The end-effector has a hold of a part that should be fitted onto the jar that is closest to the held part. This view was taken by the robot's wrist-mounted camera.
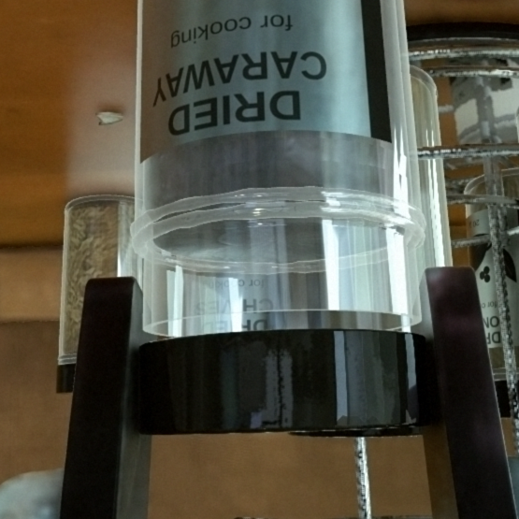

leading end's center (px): (281, 344)
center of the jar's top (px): (281, 327)
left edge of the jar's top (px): (143, 331)
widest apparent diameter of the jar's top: 279 px
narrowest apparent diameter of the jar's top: 29 px
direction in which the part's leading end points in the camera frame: [-0.03, -0.95, 0.30]
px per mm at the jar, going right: 6.9
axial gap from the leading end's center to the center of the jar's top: 2 mm
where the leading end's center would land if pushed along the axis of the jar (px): (281, 332)
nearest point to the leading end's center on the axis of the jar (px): (282, 339)
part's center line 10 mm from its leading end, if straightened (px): (284, 411)

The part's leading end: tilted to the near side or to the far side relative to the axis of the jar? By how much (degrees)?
0.5° to the far side

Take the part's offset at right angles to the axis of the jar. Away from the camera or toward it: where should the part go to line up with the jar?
Toward it

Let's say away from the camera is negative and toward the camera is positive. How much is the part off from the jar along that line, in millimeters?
-8 mm
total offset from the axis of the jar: 8 mm
